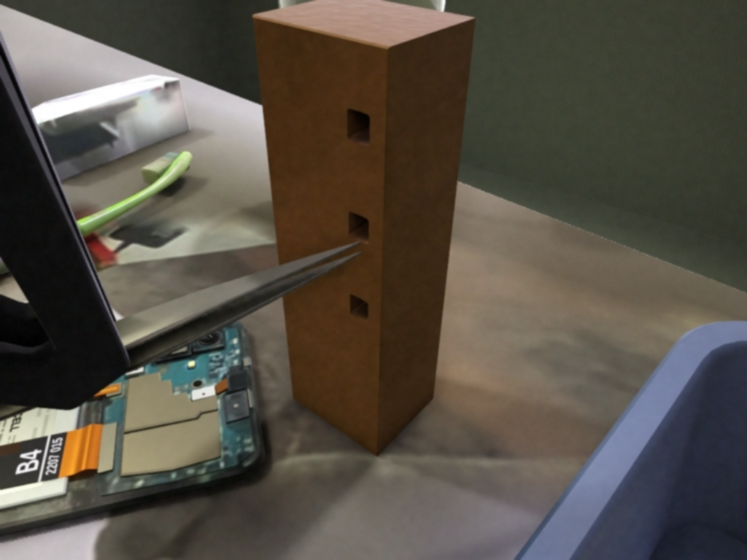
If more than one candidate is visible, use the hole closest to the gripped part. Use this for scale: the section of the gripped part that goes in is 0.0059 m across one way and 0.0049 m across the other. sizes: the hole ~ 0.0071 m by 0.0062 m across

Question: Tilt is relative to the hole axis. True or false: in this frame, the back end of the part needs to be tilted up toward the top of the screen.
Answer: False
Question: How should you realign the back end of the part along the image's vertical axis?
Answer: Tilt it down
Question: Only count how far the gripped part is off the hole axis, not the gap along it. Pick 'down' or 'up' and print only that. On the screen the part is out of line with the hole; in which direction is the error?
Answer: down
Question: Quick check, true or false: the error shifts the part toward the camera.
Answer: False
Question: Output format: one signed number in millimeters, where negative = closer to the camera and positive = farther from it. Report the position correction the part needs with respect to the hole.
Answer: -2.5
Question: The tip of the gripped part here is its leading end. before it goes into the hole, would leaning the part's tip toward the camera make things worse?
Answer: yes
